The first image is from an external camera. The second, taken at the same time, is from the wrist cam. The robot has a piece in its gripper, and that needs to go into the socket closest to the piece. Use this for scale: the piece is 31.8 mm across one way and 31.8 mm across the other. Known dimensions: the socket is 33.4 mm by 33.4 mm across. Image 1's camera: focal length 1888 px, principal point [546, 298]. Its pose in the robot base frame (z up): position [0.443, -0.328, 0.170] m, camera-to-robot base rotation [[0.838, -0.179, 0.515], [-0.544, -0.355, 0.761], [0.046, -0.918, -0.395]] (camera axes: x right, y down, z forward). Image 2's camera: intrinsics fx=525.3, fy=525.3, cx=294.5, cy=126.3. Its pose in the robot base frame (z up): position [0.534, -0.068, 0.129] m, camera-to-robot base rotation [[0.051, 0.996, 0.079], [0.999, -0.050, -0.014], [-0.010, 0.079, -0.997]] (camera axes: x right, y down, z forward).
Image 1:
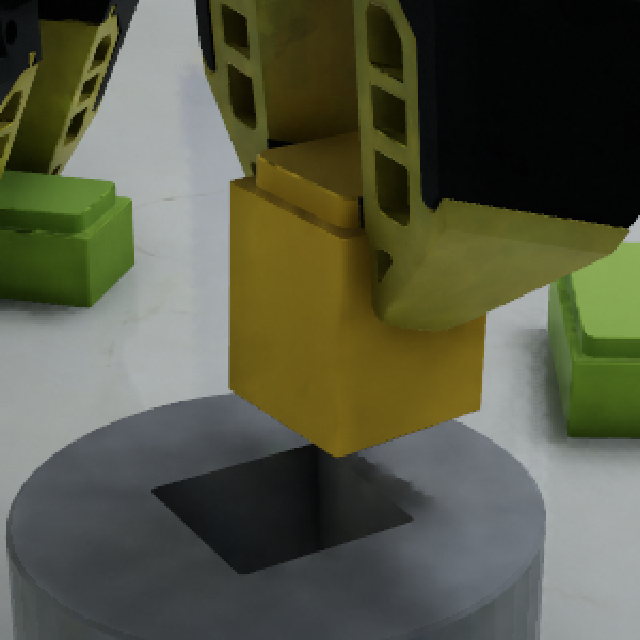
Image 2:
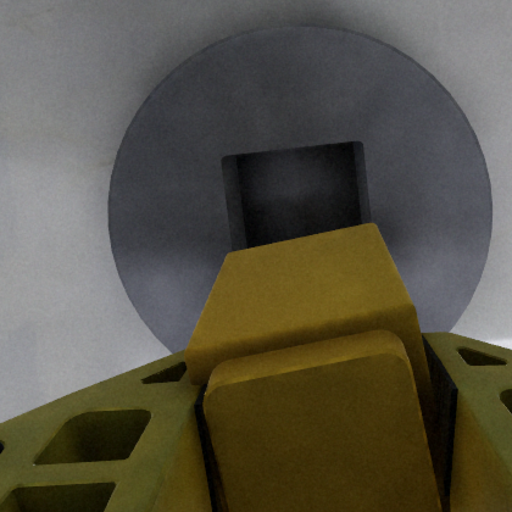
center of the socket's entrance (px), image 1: [281, 504]
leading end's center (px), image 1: [354, 398]
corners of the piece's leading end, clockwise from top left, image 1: [226, 388], [371, 345], [483, 409], [336, 459]
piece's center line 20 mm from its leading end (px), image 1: [358, 292]
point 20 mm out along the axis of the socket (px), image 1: [280, 400]
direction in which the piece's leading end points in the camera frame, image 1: [-0.07, 0.92, 0.39]
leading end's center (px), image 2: [316, 309]
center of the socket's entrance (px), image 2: [299, 218]
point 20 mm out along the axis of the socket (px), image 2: [299, 244]
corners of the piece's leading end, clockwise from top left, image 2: [224, 253], [375, 221], [406, 365], [259, 395]
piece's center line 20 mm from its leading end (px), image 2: [319, 362]
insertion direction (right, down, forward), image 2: [0.01, -0.08, 1.00]
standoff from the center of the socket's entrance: 15.4 mm
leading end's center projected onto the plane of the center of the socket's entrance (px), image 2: [314, 282]
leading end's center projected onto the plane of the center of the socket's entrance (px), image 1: [354, 477]

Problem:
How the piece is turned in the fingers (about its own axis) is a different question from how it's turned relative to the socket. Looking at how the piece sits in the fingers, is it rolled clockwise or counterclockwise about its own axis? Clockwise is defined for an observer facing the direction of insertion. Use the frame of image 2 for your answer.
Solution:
counterclockwise

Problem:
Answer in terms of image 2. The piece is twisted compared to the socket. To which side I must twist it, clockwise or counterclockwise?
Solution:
Clockwise

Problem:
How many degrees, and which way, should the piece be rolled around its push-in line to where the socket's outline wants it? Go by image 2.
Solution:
6° clockwise.

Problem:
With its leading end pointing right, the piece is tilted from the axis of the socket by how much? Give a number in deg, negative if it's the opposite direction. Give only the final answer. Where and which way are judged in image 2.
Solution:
1

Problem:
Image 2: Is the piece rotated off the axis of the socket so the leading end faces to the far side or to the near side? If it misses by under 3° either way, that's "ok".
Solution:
ok

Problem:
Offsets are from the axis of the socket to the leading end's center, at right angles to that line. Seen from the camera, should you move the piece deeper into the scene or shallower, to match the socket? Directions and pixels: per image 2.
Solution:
Shallower

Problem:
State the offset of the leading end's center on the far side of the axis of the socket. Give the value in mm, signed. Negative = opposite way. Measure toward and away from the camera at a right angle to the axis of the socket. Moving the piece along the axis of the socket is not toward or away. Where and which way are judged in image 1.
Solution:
9.4

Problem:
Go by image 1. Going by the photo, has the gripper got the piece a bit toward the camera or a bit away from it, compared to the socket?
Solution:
A bit away from the camera, 9.4 mm.
